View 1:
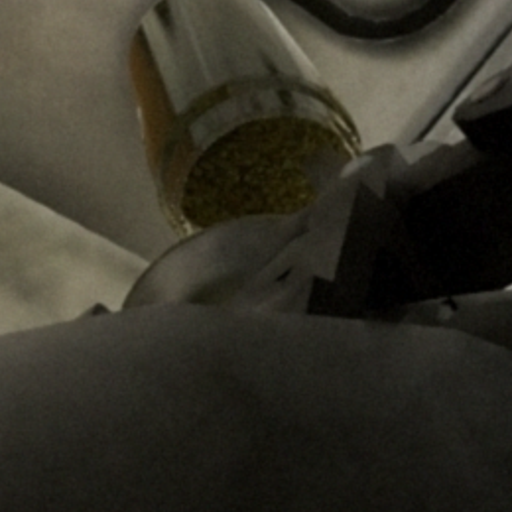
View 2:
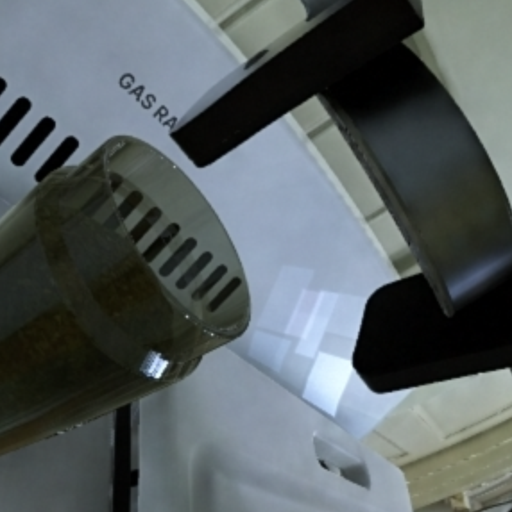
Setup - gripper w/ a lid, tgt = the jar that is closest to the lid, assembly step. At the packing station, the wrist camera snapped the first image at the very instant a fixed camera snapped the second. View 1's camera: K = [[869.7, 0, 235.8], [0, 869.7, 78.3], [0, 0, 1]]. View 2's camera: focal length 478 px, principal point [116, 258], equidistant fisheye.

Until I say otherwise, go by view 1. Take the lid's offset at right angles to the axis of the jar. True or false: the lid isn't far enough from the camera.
False
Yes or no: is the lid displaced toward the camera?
No
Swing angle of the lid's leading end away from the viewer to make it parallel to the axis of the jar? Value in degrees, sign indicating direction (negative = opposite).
1
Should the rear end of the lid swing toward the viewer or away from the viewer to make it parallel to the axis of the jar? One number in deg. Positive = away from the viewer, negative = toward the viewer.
-1
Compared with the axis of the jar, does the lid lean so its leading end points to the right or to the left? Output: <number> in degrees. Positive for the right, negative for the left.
0
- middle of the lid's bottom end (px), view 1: [253, 332]
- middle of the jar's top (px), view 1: [274, 201]
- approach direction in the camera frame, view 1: [-0.18, -0.36, 0.92]
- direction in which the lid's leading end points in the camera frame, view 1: [-0.18, -0.37, 0.91]
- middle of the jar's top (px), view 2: [186, 230]
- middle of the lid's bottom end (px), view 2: [379, 190]
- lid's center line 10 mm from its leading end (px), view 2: [429, 158]
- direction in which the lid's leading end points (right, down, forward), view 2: [-0.72, 0.49, 0.49]
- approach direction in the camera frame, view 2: [-0.71, 0.49, 0.51]
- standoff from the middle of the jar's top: 30.8 mm
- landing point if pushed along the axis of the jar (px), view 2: [227, 281]
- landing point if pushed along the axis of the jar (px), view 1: [222, 234]
